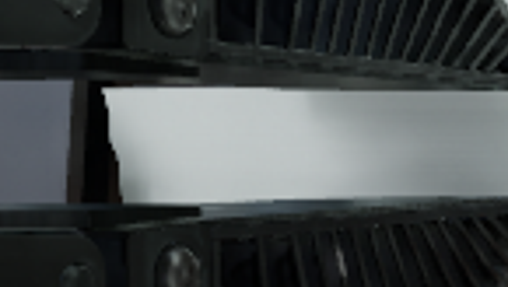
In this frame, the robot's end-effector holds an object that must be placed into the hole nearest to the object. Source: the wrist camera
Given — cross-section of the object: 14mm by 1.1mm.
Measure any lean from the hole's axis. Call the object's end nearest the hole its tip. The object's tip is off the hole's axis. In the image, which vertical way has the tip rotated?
Up
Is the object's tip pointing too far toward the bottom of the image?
No
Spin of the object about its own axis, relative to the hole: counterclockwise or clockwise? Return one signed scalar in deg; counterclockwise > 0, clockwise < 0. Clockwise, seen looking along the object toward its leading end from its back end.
+26
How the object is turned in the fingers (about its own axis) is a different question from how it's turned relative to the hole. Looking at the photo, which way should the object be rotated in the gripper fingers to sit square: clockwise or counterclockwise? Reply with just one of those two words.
clockwise
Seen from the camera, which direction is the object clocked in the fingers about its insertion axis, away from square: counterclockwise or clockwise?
counterclockwise
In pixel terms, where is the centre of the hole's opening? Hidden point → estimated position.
[97, 147]
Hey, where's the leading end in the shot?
[114, 148]
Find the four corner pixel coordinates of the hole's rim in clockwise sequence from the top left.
[89, 69], [114, 78], [106, 225], [80, 219]
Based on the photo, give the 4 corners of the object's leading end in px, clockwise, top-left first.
[100, 89], [106, 87], [129, 205], [122, 208]
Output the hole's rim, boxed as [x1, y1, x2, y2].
[80, 69, 114, 225]
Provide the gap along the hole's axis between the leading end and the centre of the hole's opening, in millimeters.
2.0 mm
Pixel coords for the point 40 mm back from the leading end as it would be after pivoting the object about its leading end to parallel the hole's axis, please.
[451, 120]
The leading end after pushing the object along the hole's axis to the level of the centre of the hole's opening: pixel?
[98, 149]
